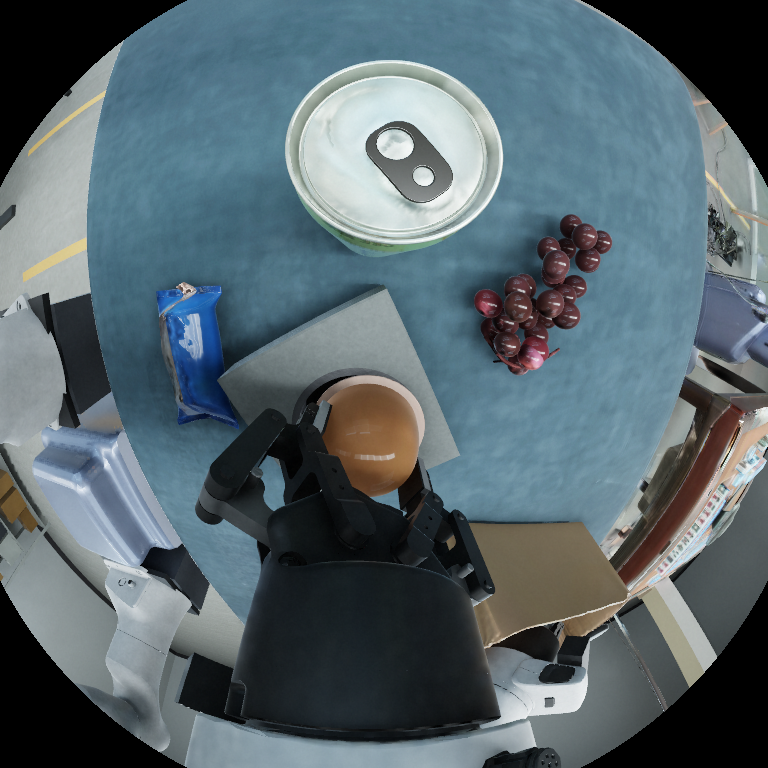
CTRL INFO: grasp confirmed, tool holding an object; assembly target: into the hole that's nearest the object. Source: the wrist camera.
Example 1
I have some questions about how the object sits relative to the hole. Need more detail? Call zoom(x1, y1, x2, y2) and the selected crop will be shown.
zoom(280, 270, 540, 530)
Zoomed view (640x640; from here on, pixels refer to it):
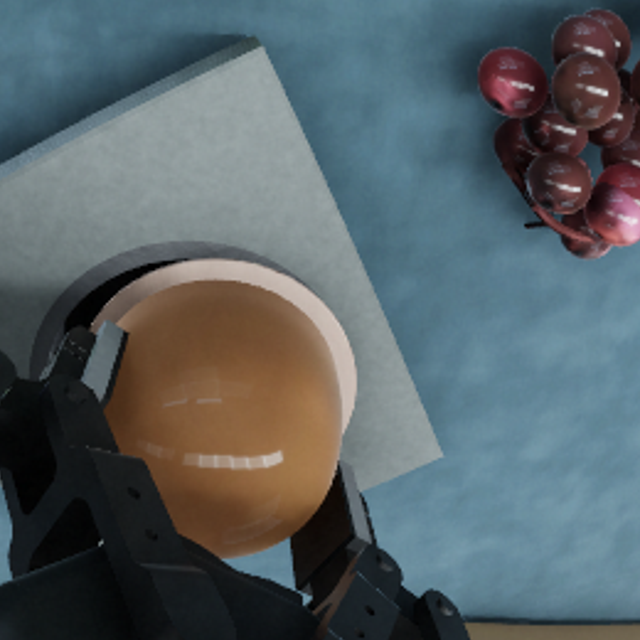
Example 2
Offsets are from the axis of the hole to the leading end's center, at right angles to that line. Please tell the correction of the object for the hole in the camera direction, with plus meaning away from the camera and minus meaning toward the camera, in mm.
+3.6 mm
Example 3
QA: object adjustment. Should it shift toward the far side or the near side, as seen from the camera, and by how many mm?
Far side, 3.6 mm
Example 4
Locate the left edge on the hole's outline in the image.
(47, 392)
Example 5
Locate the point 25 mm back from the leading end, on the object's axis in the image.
(215, 437)
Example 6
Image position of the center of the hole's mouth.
(189, 393)
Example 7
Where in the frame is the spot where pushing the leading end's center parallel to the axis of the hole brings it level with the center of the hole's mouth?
(215, 383)
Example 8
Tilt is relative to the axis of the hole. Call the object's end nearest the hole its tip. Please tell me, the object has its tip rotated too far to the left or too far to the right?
Too far to the right.
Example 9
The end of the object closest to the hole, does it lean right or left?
It leans right.
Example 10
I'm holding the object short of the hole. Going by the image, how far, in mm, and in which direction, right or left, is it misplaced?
7.7 mm, right
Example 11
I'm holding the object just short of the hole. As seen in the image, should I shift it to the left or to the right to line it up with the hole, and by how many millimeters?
To the left, 7.7 mm
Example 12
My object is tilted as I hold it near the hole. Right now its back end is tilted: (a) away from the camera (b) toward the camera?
b
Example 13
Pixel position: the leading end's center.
(216, 390)
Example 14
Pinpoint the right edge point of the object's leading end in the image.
(355, 390)
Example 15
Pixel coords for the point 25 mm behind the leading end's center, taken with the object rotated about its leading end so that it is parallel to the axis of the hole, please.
(218, 441)
